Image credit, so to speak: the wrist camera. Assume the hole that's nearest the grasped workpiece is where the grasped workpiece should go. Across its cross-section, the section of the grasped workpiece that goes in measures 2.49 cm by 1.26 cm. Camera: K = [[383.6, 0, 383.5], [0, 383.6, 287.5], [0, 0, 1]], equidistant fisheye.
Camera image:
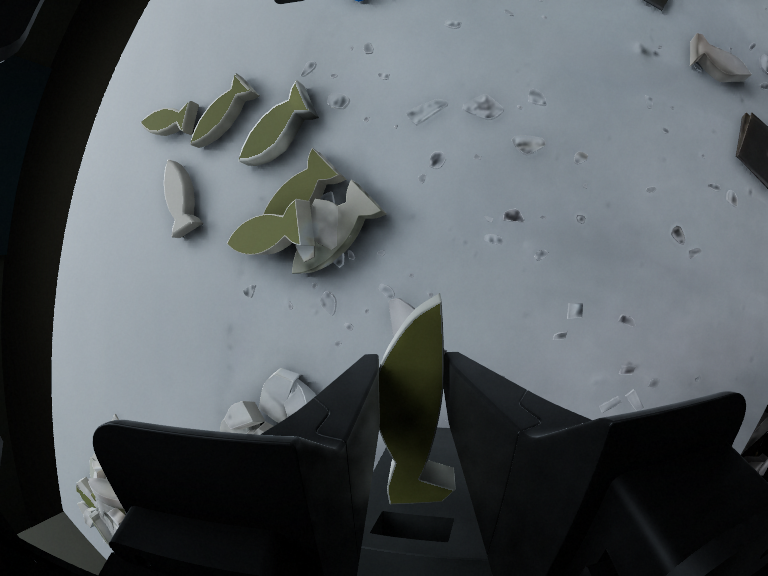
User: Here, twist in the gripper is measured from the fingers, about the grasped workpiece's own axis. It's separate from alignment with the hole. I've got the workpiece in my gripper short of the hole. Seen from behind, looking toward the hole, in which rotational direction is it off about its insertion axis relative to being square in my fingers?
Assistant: Clockwise
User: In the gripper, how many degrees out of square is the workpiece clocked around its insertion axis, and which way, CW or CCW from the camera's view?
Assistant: 2° CW
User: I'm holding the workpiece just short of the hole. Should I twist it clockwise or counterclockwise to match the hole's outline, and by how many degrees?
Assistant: Clockwise, 11 degrees.
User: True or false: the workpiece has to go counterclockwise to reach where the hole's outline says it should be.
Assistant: False.
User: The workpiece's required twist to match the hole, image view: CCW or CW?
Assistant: CW
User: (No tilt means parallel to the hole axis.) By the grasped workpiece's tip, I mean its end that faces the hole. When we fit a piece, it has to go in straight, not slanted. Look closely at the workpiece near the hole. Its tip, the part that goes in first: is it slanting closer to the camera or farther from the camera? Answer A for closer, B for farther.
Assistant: B
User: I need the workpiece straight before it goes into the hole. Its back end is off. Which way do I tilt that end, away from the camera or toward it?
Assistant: Away from the camera.
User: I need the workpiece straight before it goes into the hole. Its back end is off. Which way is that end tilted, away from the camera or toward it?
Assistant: Toward the camera.
